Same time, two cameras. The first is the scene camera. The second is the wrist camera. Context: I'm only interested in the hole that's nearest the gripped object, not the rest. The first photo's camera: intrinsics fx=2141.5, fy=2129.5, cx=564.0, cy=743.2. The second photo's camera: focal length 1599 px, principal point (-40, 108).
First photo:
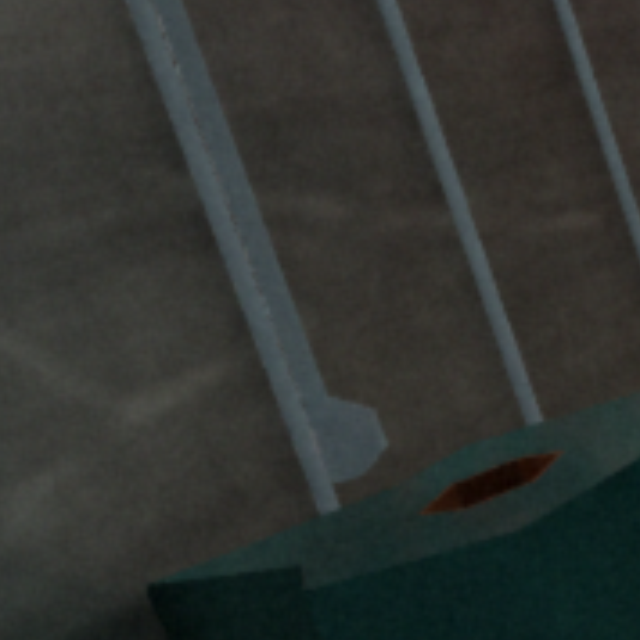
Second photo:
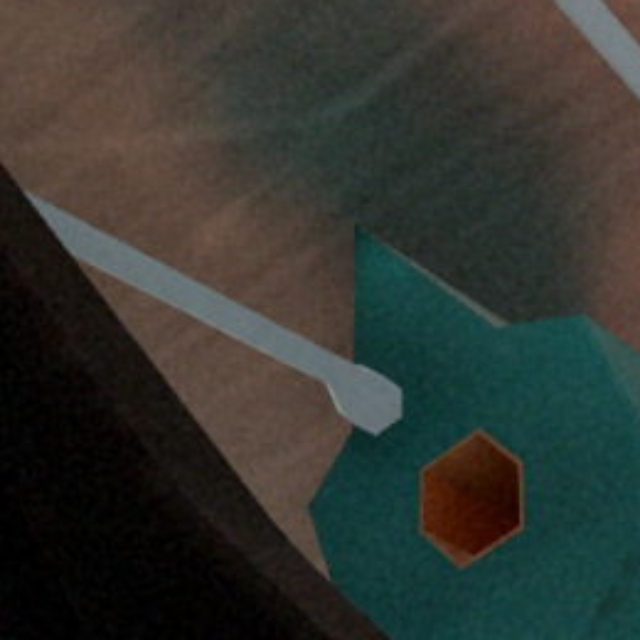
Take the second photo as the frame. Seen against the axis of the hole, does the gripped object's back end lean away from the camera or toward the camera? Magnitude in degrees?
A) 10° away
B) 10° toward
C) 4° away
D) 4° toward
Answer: D
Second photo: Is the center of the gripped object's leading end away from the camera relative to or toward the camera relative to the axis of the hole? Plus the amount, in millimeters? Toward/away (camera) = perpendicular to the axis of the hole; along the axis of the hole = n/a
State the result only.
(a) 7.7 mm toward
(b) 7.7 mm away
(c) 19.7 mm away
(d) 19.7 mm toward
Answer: b
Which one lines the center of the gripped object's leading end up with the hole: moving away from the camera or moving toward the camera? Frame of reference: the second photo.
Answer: Toward
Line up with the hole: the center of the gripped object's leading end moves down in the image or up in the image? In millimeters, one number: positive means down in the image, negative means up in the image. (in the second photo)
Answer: 2.8
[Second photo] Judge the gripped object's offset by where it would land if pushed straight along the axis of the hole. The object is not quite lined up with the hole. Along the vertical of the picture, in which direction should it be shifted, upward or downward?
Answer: Downward
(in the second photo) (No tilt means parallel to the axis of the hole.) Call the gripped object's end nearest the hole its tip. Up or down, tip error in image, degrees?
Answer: Up 2°
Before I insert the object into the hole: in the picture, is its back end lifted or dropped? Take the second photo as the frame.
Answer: Dropped
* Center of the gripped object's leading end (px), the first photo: (361, 473)
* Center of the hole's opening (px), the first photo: (491, 483)
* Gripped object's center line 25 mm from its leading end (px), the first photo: (227, 110)
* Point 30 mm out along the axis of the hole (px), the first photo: (306, 49)
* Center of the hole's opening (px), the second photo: (470, 497)
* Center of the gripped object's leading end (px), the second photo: (389, 410)
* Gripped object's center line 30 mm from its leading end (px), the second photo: (123, 274)
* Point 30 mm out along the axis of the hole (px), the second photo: (192, 343)
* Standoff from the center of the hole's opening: 3.6 mm
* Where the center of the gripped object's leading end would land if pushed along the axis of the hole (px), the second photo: (418, 427)
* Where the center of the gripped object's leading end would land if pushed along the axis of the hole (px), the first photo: (382, 521)
